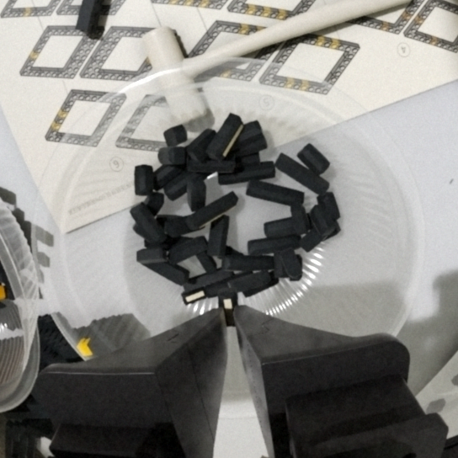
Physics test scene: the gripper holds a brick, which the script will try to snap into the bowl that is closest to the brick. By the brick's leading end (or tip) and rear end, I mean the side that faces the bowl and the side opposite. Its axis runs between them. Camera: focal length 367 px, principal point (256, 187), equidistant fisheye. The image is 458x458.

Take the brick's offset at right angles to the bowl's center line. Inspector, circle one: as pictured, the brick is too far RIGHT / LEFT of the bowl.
Right
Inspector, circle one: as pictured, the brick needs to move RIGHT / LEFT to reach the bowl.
Left
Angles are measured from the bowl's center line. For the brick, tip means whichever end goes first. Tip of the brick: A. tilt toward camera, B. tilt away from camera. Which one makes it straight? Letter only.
A
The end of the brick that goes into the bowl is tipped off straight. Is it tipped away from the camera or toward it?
away
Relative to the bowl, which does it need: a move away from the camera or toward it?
toward
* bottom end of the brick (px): (229, 304)
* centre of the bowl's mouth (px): (227, 283)
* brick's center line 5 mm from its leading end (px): (229, 309)
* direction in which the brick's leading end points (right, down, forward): [-0.06, -0.06, 1.00]
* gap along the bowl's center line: 4.5 mm
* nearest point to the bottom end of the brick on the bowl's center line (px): (226, 289)
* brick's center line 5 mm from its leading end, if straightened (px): (229, 312)
